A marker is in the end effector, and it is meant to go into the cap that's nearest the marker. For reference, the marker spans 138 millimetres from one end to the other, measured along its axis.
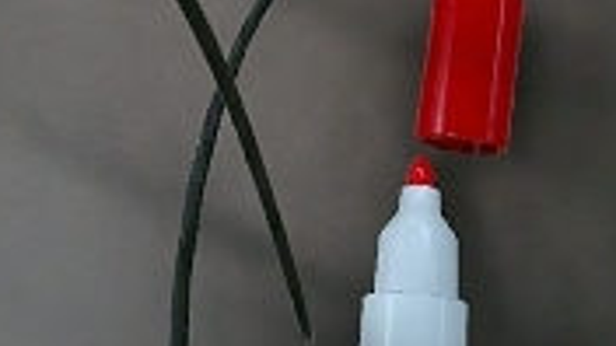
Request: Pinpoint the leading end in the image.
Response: [422, 158]

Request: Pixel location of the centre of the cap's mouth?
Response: [460, 146]

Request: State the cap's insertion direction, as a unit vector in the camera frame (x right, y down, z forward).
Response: [0.15, -0.96, 0.23]

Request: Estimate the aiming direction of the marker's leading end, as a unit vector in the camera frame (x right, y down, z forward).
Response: [0.07, -0.91, 0.42]

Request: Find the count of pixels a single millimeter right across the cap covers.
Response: 5.6

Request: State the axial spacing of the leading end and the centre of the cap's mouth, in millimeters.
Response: 4 mm

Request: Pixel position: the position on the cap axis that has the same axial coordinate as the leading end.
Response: [457, 165]

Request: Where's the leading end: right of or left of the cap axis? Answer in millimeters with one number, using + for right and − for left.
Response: -6

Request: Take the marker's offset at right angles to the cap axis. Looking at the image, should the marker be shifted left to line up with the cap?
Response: No

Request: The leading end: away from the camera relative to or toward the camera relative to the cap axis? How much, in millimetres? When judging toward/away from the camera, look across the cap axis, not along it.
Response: Unclear from this view: somewhere between 14 mm toward and 2 mm away. I'd look again from closer, or from another side.

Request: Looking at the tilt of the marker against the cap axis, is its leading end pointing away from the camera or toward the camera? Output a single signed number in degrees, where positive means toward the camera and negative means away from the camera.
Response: -11

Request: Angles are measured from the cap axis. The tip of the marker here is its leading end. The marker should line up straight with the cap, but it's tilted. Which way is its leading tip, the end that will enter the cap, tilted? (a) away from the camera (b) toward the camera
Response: a

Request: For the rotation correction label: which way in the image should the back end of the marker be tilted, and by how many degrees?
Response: Left, 5°

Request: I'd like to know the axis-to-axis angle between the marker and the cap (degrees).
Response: 12°
